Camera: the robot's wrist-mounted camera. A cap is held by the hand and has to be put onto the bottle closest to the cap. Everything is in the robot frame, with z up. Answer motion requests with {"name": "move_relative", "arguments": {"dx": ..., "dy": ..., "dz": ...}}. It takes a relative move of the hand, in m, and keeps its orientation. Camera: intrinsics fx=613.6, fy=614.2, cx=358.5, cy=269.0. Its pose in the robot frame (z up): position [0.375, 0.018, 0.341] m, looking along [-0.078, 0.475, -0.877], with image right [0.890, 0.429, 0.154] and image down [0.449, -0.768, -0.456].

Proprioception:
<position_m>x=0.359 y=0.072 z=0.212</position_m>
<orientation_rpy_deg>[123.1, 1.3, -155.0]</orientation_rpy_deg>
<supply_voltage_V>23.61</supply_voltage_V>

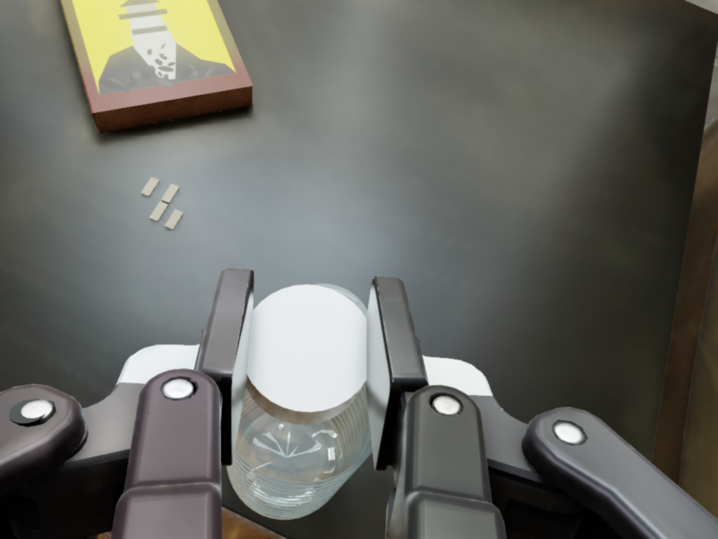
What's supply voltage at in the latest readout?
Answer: 23.61 V
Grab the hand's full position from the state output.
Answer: x=0.359 y=0.072 z=0.212
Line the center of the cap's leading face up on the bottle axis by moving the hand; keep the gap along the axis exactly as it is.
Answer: {"name": "move_relative", "arguments": {"dx": -0.001, "dy": 0.014, "dz": 0.000}}
